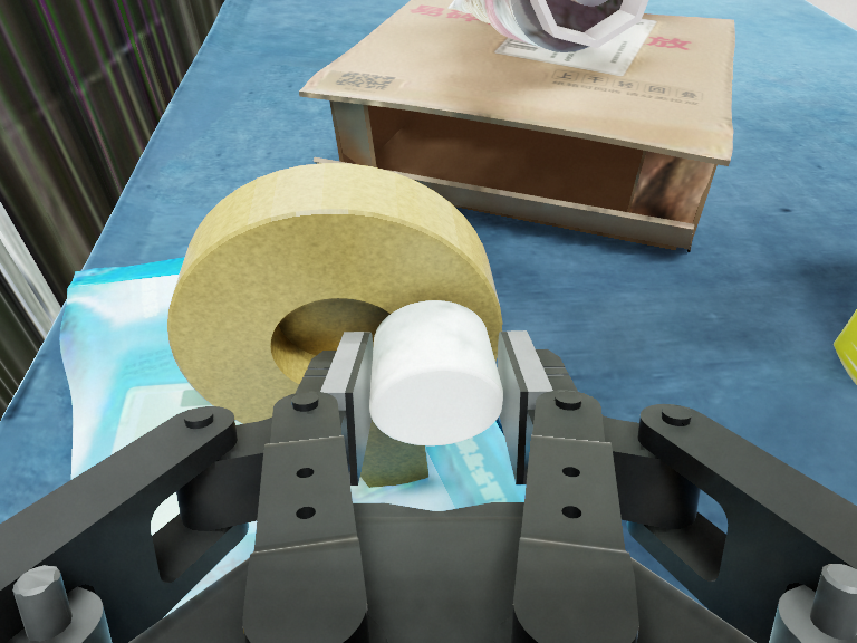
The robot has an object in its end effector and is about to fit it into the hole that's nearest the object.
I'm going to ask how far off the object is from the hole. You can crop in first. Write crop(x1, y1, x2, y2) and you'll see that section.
crop(180, 0, 680, 500)
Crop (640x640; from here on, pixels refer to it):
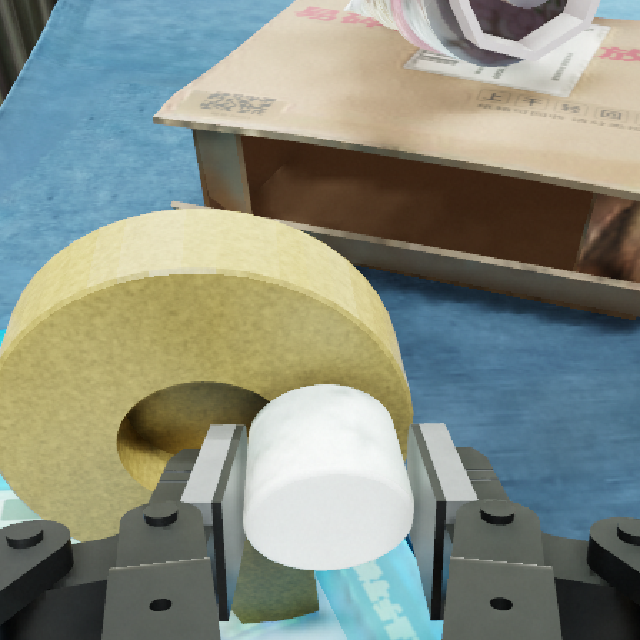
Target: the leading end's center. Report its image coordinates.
[321, 435]
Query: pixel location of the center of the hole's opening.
[206, 447]
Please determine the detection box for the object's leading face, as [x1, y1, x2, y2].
[248, 382, 393, 481]
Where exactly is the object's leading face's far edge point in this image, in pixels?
[319, 481]
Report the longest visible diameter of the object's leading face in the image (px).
146 px
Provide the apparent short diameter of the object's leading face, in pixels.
98 px
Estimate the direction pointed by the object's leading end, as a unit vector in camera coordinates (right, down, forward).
[-0.07, -0.72, 0.69]
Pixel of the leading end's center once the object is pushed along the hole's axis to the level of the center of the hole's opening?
[319, 424]
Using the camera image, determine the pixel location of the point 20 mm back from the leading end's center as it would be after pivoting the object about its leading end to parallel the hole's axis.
[330, 507]
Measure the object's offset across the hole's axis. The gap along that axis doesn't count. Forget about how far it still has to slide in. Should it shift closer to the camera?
No
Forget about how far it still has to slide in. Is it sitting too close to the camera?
Yes
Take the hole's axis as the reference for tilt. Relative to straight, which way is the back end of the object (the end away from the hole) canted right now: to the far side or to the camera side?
Far side
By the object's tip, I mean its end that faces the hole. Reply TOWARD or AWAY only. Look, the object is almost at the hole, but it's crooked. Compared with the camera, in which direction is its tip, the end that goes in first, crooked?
TOWARD
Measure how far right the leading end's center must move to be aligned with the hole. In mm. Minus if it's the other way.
-24.9
